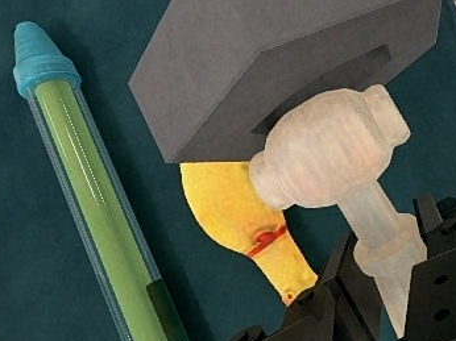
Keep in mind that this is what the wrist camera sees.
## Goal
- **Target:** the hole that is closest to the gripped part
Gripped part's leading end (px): x=302, y=103
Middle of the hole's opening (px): x=324, y=94
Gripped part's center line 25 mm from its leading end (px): x=345, y=173
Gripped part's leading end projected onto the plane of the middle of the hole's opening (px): x=297, y=95
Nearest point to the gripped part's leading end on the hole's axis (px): x=328, y=101
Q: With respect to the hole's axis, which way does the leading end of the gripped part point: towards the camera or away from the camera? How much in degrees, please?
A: 21 degrees towards
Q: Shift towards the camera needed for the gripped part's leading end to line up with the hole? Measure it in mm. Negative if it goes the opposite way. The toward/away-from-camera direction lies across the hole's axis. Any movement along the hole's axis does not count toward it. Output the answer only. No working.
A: -13
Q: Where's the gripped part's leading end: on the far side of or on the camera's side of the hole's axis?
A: Camera's side
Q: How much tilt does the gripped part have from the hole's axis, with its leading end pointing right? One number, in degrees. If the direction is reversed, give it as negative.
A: -1
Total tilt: 21 degrees
